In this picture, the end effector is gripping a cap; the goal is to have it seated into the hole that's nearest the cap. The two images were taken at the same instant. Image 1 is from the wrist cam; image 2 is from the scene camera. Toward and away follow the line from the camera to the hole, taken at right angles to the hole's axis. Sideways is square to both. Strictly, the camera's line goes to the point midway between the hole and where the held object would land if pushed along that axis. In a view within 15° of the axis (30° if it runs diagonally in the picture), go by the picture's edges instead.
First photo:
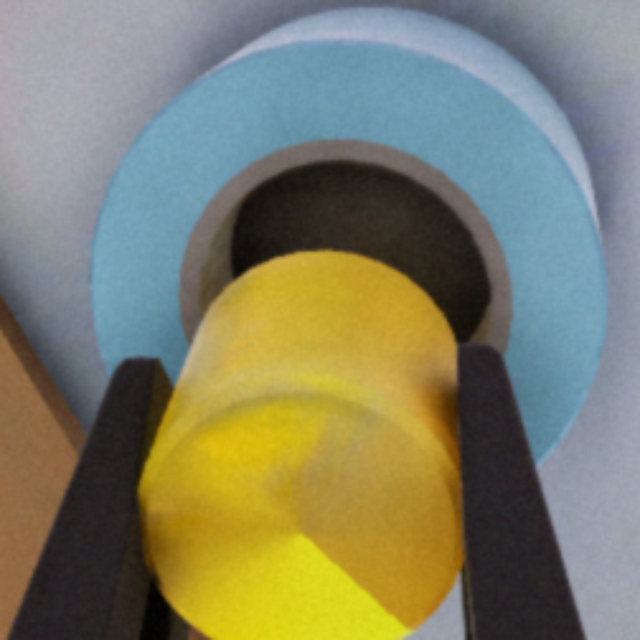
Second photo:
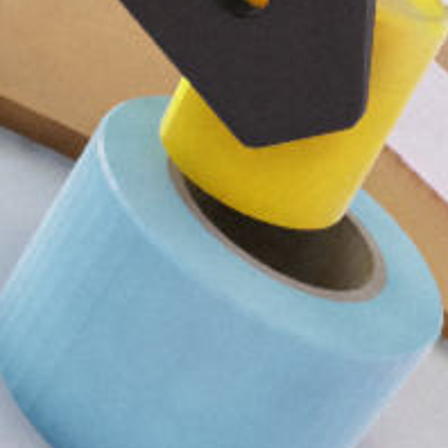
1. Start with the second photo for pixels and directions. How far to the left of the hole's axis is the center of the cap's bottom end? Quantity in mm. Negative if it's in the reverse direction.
6.2

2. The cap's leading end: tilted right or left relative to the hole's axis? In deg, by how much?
right, 5°

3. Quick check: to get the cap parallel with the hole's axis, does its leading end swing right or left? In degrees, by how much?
left, 5°

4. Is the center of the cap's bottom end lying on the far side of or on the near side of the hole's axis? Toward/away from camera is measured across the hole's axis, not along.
far side

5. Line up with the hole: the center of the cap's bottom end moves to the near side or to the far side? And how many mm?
near side, 2.6 mm

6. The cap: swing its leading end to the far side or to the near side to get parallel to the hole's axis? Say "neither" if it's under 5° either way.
neither

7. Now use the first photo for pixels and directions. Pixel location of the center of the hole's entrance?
[344, 306]

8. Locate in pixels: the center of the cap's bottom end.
[326, 379]

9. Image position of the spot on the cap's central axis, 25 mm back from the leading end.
[305, 507]

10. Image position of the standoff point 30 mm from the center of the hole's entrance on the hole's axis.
[296, 421]

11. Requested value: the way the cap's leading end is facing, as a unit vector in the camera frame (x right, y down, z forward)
[0.01, -0.41, 0.91]

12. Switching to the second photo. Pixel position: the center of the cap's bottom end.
[255, 164]

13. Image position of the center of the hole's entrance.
[280, 214]

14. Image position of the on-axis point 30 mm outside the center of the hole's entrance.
[412, 19]

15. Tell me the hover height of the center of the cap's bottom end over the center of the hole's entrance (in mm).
2.6 mm

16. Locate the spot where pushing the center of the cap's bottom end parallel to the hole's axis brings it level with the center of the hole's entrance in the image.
[244, 180]

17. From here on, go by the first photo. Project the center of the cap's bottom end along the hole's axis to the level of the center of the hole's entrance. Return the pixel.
[329, 370]

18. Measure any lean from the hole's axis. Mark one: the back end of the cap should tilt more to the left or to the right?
left

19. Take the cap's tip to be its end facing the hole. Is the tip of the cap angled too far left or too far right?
Too far left
